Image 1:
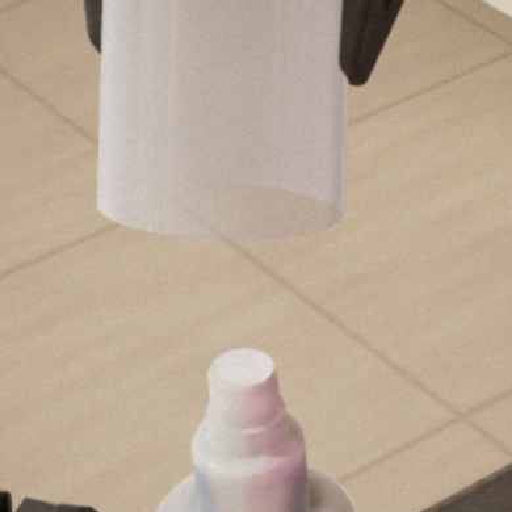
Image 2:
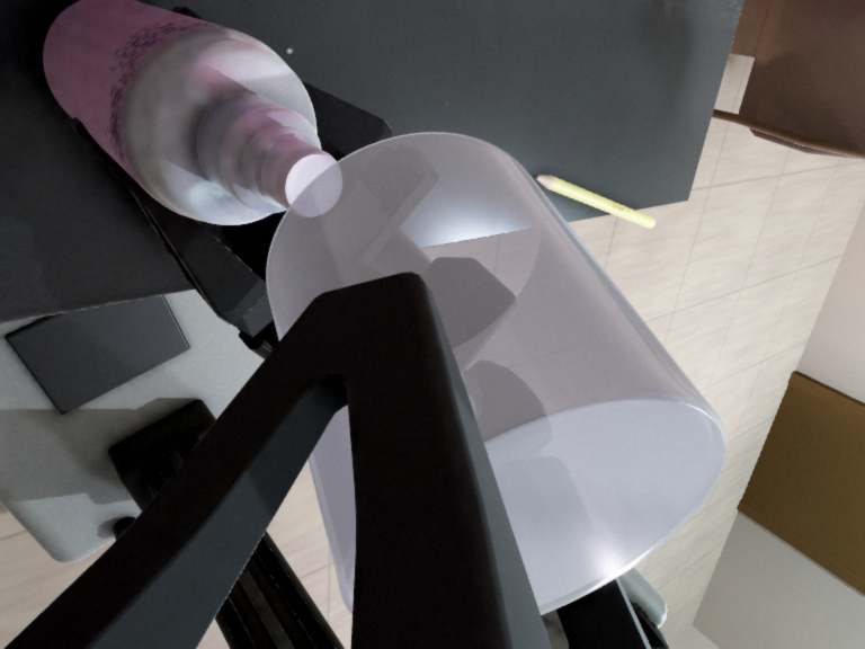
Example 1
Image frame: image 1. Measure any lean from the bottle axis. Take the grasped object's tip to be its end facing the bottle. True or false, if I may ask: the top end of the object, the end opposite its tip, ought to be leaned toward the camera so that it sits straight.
True

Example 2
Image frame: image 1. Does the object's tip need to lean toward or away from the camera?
It needs to lean away from the camera.

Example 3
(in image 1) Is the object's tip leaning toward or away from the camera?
It's leaning toward the camera.

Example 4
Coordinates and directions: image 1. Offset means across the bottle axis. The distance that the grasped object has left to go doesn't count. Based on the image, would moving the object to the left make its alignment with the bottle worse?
Yes

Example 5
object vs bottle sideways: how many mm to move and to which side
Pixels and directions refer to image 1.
1.2 mm, right

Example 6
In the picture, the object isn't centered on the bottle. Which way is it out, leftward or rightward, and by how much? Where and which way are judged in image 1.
Leftward, 1.2 mm

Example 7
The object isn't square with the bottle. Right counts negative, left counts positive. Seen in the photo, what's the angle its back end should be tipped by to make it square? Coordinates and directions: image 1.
7°

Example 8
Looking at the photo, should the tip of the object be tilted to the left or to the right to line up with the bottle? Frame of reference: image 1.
To the right.

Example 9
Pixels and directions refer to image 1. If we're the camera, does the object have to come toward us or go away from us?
toward us

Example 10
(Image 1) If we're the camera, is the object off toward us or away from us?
away from us
